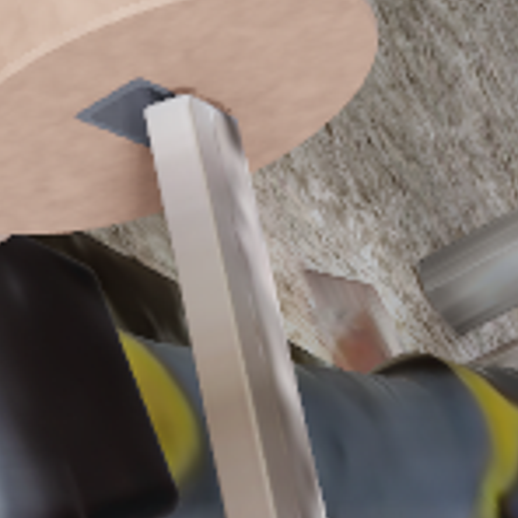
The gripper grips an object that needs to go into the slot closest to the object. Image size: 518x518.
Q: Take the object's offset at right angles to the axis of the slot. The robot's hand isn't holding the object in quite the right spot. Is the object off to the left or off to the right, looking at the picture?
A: It's off to the right.
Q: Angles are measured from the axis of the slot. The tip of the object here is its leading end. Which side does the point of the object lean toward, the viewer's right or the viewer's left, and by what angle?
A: The viewer's right, 8°
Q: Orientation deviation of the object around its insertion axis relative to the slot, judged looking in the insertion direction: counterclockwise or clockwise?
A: clockwise
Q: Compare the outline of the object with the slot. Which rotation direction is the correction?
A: Counterclockwise
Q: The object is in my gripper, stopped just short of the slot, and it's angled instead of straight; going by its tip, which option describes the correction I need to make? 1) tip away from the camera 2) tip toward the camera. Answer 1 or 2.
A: 1
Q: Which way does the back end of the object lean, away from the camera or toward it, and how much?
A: Away from the camera, 5 degrees.
